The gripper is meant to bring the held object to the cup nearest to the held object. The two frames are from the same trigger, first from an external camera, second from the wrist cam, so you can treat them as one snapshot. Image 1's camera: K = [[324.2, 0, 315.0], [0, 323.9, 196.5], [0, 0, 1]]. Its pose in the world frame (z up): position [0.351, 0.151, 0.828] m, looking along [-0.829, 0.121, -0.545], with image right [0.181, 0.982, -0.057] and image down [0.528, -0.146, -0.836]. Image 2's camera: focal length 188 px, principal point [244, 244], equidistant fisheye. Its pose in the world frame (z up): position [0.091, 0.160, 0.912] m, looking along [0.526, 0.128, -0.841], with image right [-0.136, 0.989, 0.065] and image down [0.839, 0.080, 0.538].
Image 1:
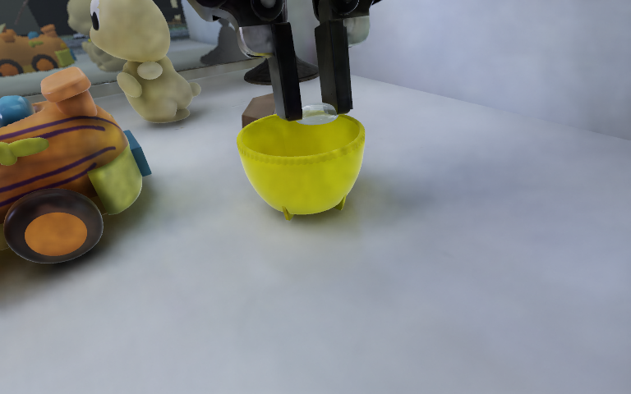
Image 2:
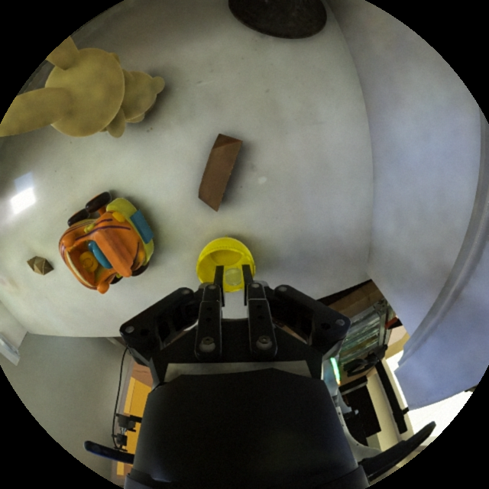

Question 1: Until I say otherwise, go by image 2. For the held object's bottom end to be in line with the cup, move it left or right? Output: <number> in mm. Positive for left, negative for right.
8
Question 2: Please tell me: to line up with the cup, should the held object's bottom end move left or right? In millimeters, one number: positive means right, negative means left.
-8
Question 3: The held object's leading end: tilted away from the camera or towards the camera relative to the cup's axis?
away
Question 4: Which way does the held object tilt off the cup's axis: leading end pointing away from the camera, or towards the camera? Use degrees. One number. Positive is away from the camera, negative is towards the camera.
6
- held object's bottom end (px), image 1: [316, 120]
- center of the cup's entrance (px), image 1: [300, 130]
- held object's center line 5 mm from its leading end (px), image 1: [315, 109]
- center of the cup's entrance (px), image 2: [225, 272]
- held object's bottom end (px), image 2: [233, 275]
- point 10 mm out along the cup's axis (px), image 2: [225, 279]
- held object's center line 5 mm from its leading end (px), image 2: [233, 278]
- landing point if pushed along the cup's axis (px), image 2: [233, 272]
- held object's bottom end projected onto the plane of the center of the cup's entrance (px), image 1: [317, 128]
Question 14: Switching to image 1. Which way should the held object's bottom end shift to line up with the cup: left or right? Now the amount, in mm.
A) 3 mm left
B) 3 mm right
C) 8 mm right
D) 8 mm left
D
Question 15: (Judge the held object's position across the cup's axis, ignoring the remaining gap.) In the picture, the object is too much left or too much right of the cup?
Too much right
